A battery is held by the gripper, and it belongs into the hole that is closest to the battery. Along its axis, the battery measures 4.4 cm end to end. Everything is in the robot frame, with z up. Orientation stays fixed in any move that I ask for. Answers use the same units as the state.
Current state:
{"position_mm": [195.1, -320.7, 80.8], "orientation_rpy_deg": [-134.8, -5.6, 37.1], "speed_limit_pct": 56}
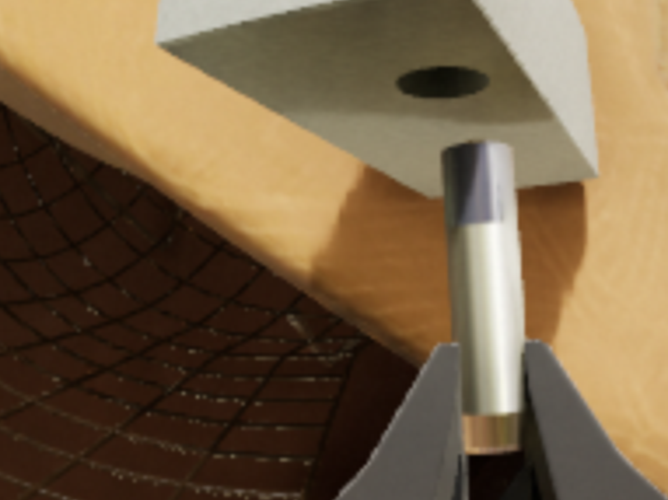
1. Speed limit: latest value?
56%
